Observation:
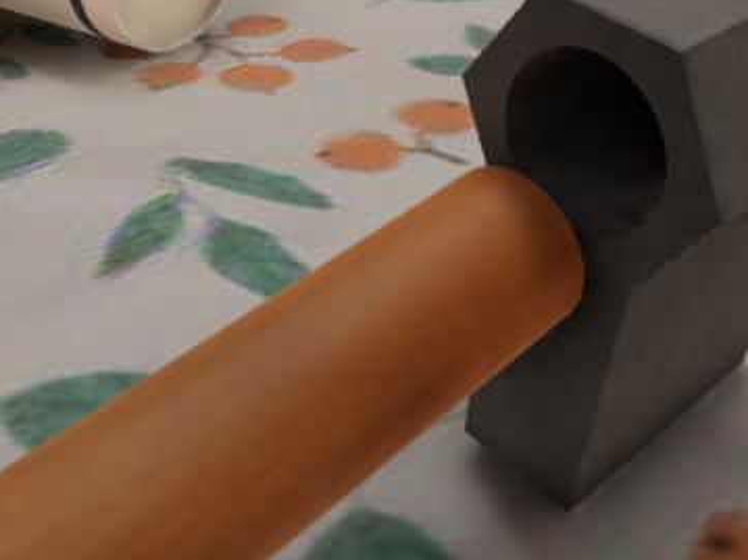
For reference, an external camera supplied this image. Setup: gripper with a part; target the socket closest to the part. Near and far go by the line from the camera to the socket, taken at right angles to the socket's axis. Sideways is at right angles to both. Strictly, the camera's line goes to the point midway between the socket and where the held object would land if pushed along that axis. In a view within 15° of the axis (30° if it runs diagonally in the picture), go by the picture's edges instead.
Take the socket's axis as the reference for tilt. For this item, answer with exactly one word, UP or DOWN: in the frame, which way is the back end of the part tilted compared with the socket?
DOWN

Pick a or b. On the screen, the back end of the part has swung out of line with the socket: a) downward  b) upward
a

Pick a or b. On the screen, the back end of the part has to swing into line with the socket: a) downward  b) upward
b

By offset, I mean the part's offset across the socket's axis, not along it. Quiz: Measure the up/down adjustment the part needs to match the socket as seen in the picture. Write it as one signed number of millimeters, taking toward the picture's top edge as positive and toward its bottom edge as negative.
+8 mm

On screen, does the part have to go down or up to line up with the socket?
Up

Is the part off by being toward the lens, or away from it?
Away from the lens, 20 mm.

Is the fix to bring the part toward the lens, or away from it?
Toward the lens, 20 mm.

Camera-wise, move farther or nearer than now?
Nearer

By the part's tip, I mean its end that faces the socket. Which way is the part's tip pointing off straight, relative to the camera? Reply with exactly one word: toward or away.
toward

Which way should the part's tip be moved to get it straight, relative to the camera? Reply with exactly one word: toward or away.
away

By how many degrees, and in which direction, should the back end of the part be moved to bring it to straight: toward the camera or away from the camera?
3°, toward the camera
